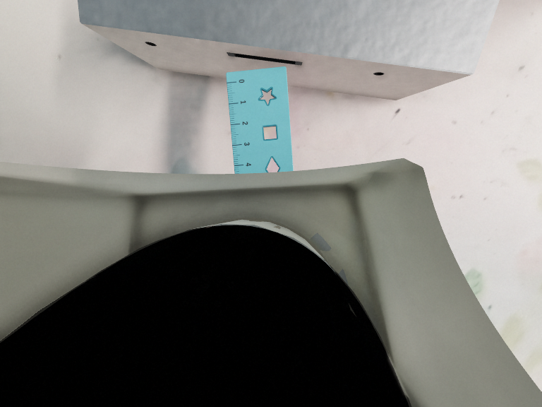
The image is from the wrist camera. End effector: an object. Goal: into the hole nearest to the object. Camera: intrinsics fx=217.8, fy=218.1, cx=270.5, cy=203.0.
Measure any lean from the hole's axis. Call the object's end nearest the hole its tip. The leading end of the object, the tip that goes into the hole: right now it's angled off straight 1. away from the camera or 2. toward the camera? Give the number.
1
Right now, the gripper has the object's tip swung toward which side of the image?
Left
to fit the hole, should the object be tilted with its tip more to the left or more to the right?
right
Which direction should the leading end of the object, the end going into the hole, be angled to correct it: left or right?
right
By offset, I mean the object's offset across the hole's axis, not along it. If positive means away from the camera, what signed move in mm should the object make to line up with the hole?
+10.3 mm
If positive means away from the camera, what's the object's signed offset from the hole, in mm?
-10.3 mm
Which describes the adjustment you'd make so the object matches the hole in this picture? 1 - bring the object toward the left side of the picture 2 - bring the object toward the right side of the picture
2
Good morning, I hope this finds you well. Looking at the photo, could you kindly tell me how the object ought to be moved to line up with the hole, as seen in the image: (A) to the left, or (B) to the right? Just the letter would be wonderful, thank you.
B
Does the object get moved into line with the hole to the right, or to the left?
right
